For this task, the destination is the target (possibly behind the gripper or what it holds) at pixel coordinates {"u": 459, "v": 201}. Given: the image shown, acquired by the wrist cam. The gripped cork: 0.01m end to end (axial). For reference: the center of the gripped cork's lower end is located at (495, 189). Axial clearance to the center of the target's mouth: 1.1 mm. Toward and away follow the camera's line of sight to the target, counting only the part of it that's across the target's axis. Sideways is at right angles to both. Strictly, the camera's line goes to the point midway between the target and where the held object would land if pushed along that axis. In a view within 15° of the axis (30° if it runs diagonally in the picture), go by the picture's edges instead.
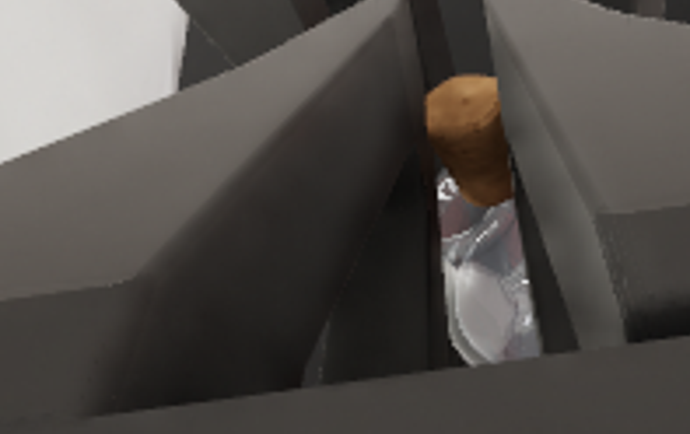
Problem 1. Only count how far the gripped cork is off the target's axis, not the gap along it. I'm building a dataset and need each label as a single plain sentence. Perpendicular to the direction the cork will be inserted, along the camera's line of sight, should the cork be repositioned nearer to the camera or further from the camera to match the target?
It should be repositioned further from the camera.
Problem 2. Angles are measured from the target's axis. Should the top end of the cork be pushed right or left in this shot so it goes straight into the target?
Left.
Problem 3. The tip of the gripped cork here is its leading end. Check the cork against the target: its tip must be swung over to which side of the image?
Right
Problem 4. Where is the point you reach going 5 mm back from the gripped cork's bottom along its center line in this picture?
(477, 145)
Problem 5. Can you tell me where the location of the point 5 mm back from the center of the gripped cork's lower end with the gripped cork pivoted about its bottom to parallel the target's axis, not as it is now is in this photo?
(465, 152)
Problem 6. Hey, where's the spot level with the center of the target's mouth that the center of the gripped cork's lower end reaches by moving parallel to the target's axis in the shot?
(502, 198)
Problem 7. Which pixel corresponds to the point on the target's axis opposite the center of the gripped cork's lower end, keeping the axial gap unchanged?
(453, 193)
